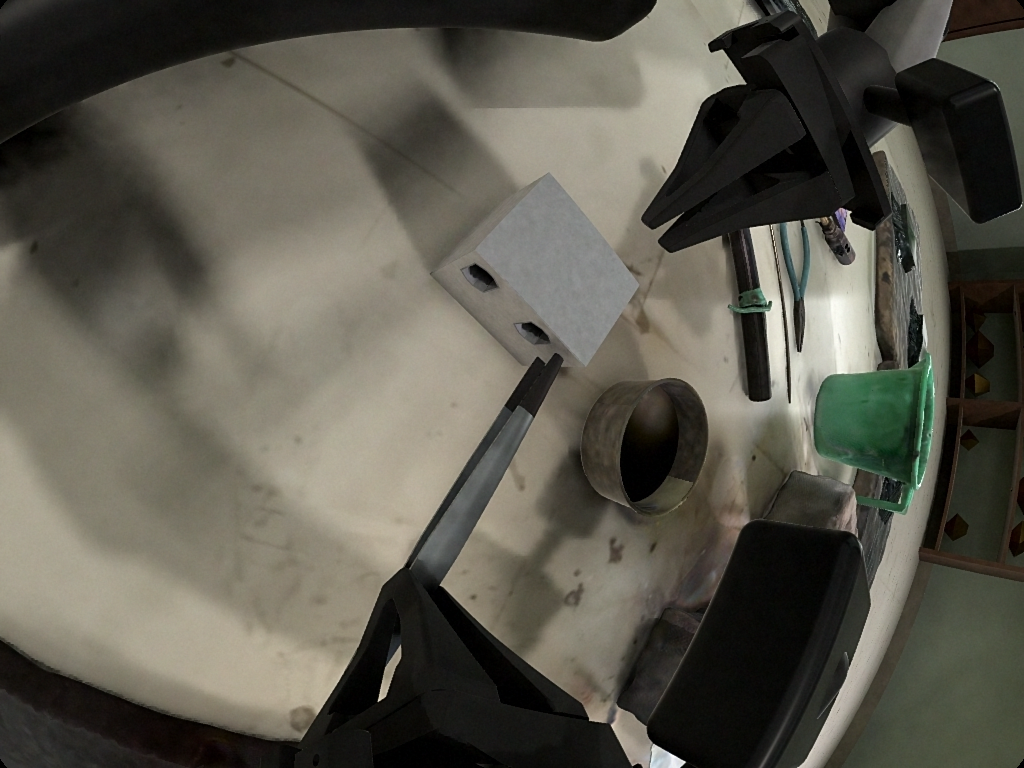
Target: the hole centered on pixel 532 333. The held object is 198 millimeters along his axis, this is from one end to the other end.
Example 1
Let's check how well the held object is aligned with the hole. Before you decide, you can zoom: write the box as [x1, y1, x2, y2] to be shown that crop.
[450, 290, 620, 460]
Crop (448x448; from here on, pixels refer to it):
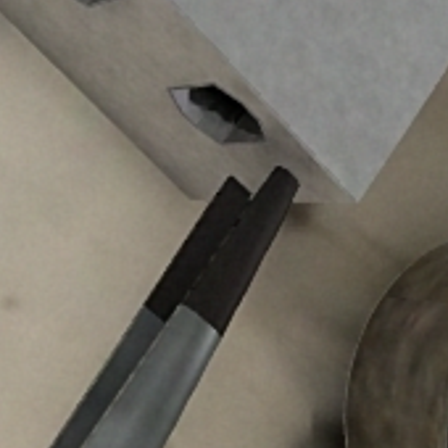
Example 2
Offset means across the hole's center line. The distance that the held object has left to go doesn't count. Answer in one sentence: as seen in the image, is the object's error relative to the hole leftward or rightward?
Its error is rightward.
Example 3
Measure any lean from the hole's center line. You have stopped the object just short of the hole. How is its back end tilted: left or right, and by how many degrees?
Right, 4.7°
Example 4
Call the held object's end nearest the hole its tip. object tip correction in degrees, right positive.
4.7
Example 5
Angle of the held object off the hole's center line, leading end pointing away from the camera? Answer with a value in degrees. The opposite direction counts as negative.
+6.4
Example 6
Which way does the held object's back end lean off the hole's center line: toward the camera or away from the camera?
toward
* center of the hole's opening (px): (218,115)
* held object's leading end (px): (263,180)
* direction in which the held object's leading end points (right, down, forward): [0.48, -0.79, 0.38]
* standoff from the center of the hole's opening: 4 mm
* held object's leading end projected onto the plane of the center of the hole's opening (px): (276,162)
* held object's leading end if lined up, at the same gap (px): (205,132)
